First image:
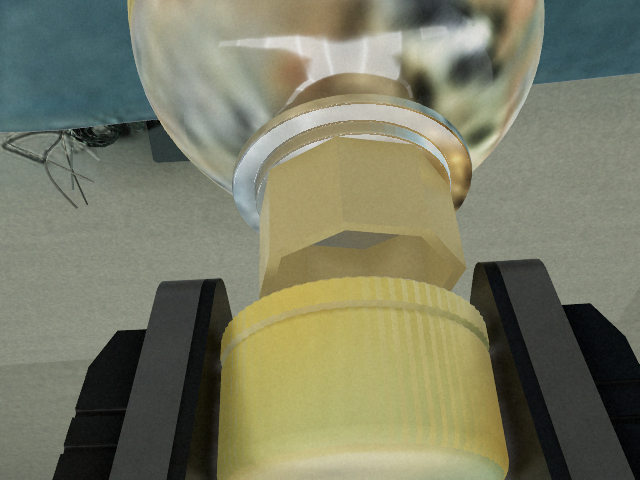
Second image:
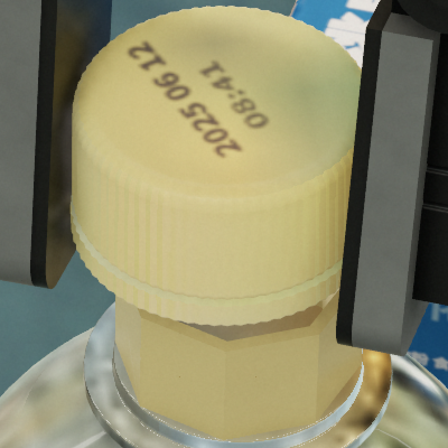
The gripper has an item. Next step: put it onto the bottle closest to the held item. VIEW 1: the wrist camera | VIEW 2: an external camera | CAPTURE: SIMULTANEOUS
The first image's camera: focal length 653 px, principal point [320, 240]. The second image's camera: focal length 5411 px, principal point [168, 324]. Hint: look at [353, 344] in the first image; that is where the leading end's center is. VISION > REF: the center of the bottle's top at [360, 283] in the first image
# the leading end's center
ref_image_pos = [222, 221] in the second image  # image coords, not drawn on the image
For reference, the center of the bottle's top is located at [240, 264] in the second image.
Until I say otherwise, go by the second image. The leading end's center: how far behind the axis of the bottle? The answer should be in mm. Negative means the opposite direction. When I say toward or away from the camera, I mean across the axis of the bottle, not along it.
-1.4
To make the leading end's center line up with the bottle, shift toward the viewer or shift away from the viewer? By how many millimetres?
Away, 1.4 mm
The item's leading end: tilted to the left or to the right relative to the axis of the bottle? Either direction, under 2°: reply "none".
none
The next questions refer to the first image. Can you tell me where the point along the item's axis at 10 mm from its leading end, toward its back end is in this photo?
[358, 428]
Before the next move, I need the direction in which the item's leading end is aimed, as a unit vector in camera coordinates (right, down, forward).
[-0.03, -0.81, 0.58]
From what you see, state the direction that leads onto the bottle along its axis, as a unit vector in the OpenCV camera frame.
[-0.04, -0.81, 0.58]
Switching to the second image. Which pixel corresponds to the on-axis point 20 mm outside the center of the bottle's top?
[244, 118]
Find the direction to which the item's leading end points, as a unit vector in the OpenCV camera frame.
[0.00, 0.72, 0.69]
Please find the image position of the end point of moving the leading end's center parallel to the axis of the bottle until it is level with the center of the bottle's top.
[221, 273]
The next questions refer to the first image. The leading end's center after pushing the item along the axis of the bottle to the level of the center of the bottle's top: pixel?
[349, 292]
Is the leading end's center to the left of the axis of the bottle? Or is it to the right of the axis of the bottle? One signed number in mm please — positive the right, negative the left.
-1.5
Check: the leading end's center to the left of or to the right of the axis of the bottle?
Left
